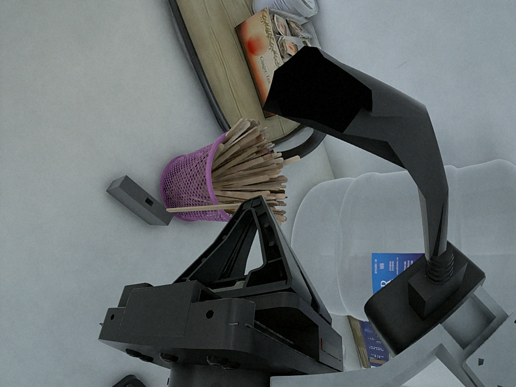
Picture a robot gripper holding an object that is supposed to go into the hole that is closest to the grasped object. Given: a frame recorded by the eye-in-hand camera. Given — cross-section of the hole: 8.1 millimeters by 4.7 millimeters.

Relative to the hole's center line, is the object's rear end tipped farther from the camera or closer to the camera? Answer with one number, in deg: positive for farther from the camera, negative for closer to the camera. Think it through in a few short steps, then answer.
If it were straight, the object would be seen about 28° from end-on
It's seen about 35° from end-on
Its rear end leans 35 - 28 = 7° farther from the camera, so its leading end points closer to the camera
Answer: 7

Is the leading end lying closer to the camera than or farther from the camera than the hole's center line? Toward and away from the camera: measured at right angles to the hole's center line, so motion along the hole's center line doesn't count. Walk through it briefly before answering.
Leading end at (167, 210), hole at (149, 202)
Gap along the axis ≈ 23.5 mm
Pushed straight in, it lands at (155, 211)
Its miss has a component of 5.6 px farther from the camera
Scale that way ≈ 0.97 px/mm
Offset = 5.6 / 0.97 = 5.8 mm
Answer: Farther

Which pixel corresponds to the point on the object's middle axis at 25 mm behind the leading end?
(185, 209)

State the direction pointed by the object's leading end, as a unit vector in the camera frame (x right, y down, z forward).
[-0.81, 0.08, 0.58]

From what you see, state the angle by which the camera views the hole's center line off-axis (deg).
24

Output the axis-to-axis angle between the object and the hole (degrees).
7
